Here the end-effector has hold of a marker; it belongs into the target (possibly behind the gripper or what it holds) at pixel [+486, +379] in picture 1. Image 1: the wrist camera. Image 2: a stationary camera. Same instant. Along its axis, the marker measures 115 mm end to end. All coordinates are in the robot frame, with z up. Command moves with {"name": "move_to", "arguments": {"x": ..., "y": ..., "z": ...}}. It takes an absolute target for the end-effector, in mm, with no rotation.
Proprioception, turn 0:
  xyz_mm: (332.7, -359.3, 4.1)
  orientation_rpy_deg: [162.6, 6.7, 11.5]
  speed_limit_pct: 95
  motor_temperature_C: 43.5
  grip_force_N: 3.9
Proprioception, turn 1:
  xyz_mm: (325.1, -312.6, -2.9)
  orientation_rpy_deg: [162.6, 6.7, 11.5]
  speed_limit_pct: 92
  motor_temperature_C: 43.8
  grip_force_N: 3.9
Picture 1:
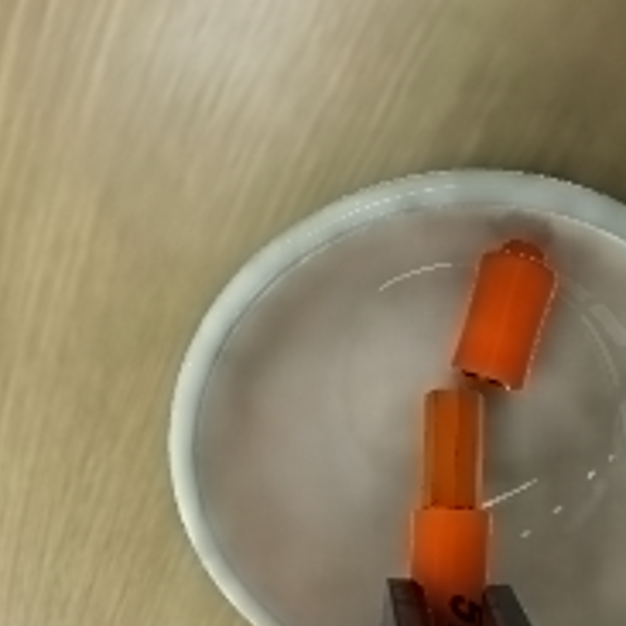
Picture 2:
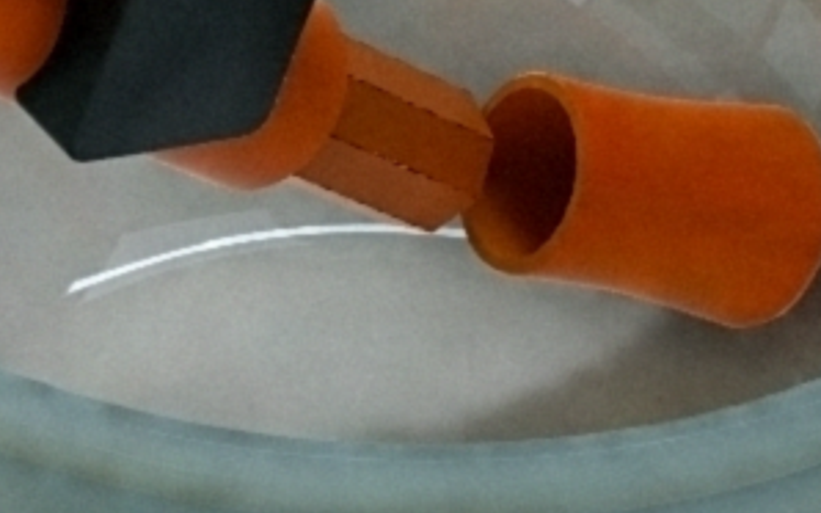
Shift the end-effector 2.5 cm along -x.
{"name": "move_to", "arguments": {"x": 300.1, "y": -312.6, "z": -2.9}}
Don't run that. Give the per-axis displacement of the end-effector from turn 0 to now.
(-7.6, 46.7, -7.0)
